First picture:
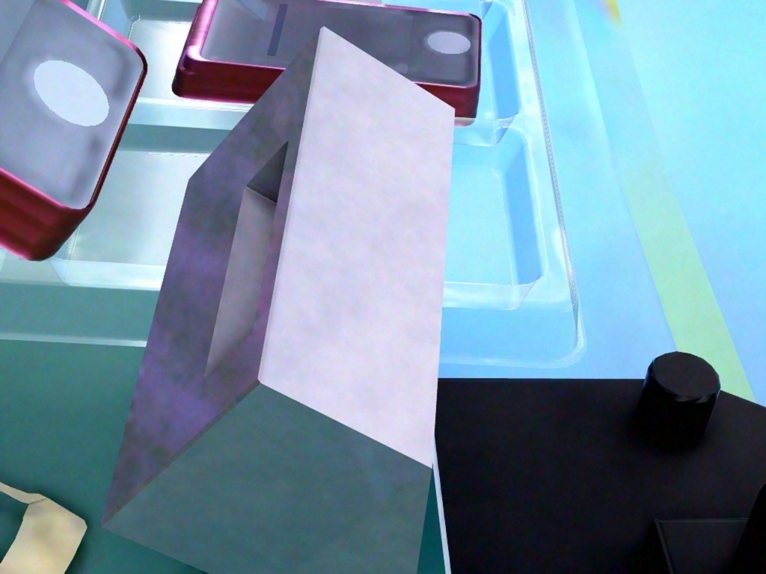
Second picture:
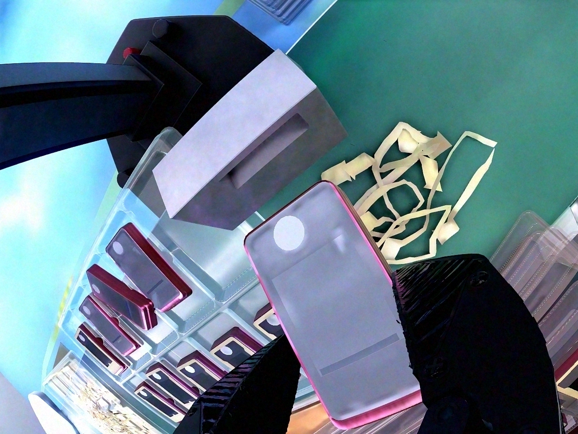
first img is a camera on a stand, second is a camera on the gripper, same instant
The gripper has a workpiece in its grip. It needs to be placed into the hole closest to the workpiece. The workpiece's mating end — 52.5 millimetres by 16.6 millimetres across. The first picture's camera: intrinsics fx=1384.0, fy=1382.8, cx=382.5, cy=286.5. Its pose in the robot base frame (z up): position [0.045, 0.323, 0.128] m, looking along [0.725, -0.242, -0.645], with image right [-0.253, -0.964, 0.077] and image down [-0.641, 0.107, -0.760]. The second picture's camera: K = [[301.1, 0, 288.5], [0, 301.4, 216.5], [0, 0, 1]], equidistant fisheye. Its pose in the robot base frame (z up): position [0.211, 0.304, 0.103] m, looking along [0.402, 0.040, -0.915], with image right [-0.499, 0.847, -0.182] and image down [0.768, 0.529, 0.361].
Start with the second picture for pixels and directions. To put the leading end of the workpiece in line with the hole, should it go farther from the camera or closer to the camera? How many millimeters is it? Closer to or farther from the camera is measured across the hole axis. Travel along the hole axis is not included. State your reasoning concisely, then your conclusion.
The second picture: leading end at (288, 210), hole at (264, 153)
The first picture: leading end at (103, 160), hole at (248, 253)
Let g be the gap along the axis, d the offset away from the second picture's camera, and s the offset to the right in the second picture
s ≈ -5.4 mm
In the second picture it looks 28.8 mm out along the axis: 0.83 g + 0.56 d + 0.01 s = 28.8
In the first picture it looks -2.6 mm across the axis (down is positive): 0.53 d + 0.85 s = -2.6
Solving: g = 32.2 mm, d = 3.8 mm
=> Closer, 3.8 mm
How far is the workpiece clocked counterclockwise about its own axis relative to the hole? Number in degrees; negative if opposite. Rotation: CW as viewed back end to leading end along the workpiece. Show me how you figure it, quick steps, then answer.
Across its leading end, its midline runs from (251, 238) to (329, 181)
Matched to the hole, that would run from (250, 237) to (330, 181)
So it's rolled about 2° counterclockwise
=> 2
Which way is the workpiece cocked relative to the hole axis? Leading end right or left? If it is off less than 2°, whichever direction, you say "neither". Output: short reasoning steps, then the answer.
Leading end at (288, 210)
50 mm back along its center line: (339, 305)
If it were straight, that would be at (346, 301)
The difference has a component of 7.3 px left
At about 2.32 px/mm, that's 7.3 / 2.32 = 3.1 mm
Its back end leans asin(3.1 / 50) = 4° that way, so its leading end points right
=> Right
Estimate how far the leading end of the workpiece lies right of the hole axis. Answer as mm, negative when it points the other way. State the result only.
-5.4
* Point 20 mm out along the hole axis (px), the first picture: (159, 205)
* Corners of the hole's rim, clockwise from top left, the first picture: (289, 138), (252, 333), (203, 379), (244, 186)
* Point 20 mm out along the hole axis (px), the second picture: (283, 182)
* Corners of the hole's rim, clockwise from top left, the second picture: (217, 182), (297, 112), (310, 126), (236, 189)
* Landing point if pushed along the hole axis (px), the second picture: (257, 162)
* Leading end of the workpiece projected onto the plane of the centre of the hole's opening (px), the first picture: (246, 237)
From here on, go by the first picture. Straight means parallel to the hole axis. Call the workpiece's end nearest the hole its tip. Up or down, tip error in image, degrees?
Down 3°
